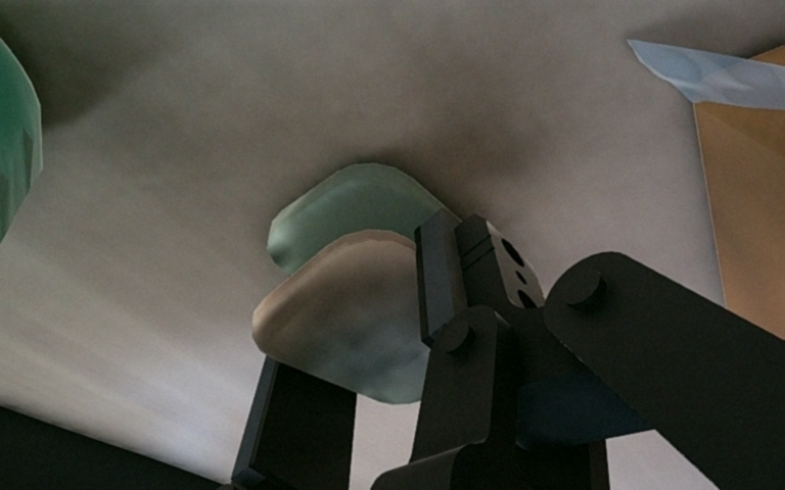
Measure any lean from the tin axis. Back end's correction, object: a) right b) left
b

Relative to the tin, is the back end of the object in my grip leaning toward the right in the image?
Yes

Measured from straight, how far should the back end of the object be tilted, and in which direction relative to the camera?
6°, away from the camera

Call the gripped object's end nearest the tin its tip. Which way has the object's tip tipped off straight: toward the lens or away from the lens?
Away from the lens, by 6°.

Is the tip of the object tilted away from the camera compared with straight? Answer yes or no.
yes

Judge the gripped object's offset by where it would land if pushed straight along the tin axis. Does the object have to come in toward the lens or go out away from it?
in
